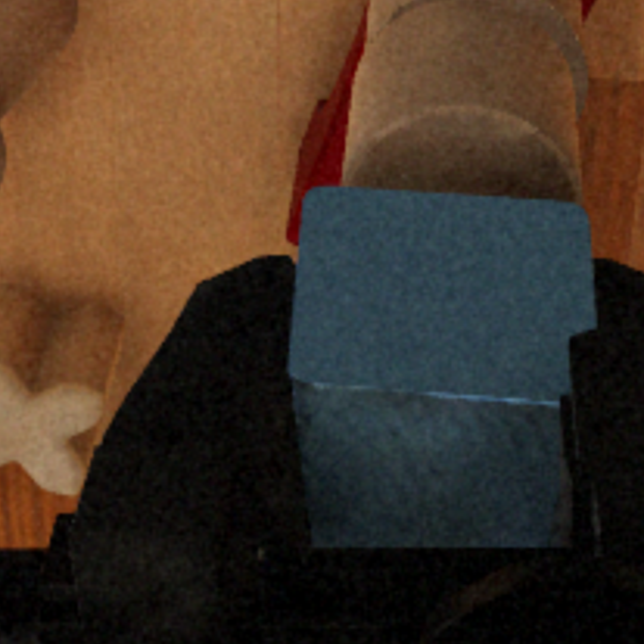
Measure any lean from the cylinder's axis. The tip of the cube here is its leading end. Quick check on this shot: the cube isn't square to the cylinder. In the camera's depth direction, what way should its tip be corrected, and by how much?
Away from the camera, 11°
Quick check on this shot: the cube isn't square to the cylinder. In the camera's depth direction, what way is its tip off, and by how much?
Toward the camera, 11°
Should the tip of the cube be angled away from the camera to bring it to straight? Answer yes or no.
yes
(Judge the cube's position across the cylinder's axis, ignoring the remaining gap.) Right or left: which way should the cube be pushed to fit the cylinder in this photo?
It should be pushed to the right.
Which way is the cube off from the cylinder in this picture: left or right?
left
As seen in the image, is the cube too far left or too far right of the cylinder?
Too far left
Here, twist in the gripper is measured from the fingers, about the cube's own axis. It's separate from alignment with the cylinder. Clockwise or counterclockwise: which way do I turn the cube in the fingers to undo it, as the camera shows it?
counterclockwise
